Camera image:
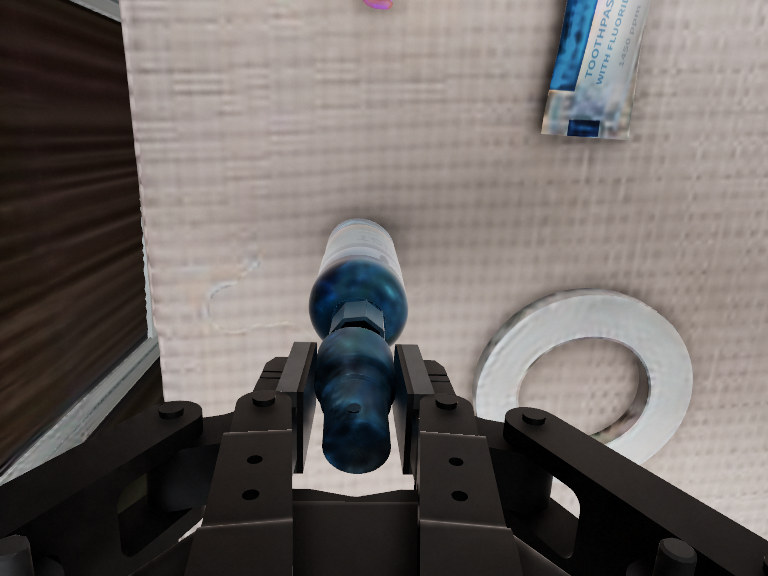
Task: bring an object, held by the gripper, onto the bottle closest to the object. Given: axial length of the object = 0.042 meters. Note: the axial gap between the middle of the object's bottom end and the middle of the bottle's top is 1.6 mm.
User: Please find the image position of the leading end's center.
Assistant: (355, 358)
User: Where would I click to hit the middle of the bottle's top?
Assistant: (357, 343)
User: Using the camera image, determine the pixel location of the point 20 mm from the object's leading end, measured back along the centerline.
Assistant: (354, 395)
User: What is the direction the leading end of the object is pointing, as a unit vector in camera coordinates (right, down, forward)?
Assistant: [-0.03, -0.41, 0.91]
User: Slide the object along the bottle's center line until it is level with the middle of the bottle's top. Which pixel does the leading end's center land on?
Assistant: (355, 356)
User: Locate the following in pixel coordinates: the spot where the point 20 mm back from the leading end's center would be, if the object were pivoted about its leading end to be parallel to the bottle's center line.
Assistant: (353, 387)
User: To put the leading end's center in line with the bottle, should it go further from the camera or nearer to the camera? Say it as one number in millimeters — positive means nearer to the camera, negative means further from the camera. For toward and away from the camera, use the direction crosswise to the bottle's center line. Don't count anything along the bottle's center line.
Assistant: 5
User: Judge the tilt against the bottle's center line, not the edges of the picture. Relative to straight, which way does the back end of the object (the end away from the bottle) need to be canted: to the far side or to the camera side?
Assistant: Camera side
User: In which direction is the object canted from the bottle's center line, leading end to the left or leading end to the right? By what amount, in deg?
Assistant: Left, 1 degree
